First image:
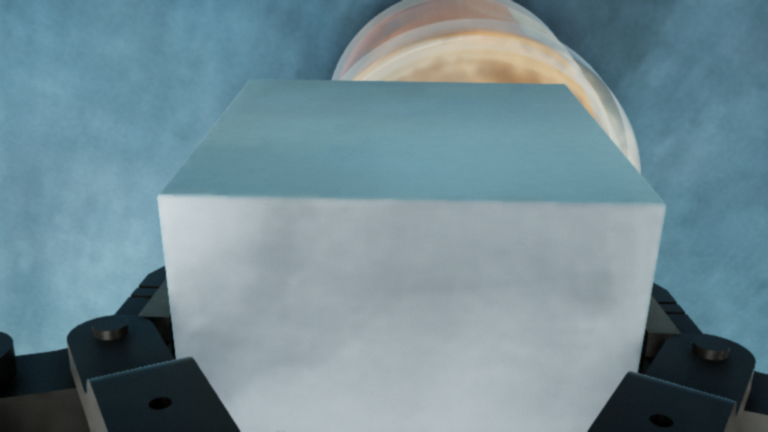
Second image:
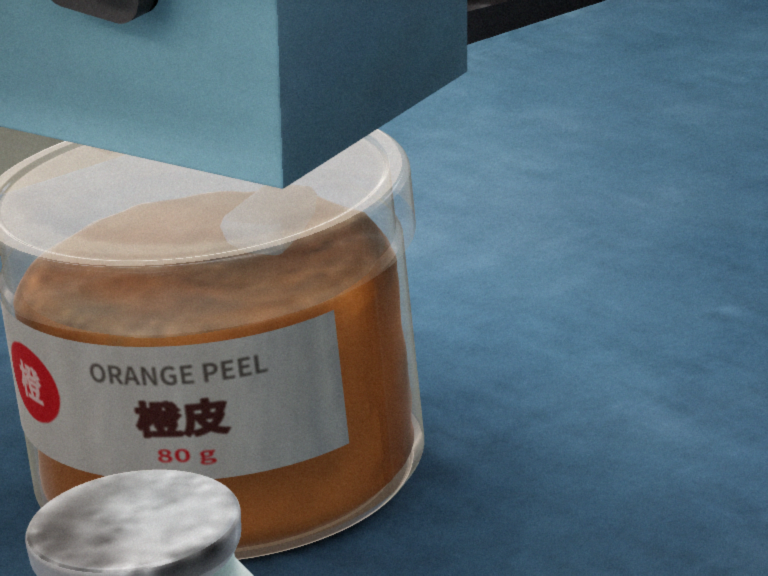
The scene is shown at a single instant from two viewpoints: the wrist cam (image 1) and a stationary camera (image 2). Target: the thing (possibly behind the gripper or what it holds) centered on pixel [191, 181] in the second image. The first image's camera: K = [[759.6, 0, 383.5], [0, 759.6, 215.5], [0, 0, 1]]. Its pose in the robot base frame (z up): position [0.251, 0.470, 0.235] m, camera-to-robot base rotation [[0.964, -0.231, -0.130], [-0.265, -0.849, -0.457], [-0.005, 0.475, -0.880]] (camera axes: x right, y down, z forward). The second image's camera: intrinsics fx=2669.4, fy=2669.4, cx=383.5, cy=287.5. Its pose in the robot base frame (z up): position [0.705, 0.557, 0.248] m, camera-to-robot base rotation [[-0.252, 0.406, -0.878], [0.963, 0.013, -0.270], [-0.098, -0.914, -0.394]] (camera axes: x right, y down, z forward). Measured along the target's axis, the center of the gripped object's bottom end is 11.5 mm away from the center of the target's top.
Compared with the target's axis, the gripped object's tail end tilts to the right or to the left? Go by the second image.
right
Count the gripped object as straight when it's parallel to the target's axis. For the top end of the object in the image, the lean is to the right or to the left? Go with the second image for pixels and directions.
right
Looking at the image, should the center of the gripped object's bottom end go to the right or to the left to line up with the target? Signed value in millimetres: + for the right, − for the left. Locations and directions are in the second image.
-10
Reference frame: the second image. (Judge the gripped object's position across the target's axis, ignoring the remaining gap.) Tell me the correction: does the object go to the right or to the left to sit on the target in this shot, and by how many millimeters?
To the left, 10 millimeters
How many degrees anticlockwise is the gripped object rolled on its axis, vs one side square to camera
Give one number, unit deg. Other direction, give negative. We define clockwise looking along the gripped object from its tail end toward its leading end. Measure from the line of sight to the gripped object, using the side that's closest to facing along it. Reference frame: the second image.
-34
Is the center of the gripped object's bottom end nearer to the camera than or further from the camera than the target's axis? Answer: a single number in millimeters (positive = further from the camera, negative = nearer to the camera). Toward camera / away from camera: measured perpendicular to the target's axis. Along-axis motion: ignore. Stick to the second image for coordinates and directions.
14
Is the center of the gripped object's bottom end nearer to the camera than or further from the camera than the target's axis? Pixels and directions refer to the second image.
further
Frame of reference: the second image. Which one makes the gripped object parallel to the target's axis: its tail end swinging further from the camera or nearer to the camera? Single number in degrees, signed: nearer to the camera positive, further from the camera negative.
-2
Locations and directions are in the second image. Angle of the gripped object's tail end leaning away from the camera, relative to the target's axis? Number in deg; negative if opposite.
-2
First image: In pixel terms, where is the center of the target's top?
(470, 202)
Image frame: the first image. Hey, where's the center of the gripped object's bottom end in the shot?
(403, 225)
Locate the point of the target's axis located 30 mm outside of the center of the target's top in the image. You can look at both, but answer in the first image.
(483, 265)
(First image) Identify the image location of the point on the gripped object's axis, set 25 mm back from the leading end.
(404, 274)
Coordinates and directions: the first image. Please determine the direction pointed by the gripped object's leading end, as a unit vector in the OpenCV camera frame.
[0.02, -0.40, 0.92]
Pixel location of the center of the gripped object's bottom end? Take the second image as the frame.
(230, 97)
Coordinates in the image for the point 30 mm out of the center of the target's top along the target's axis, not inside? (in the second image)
(171, 35)
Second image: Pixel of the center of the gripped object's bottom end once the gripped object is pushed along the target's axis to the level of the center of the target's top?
(237, 151)
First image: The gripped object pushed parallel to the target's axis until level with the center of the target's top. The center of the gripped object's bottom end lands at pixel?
(403, 203)
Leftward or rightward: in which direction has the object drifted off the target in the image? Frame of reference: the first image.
Leftward
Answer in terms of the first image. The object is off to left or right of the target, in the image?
Left
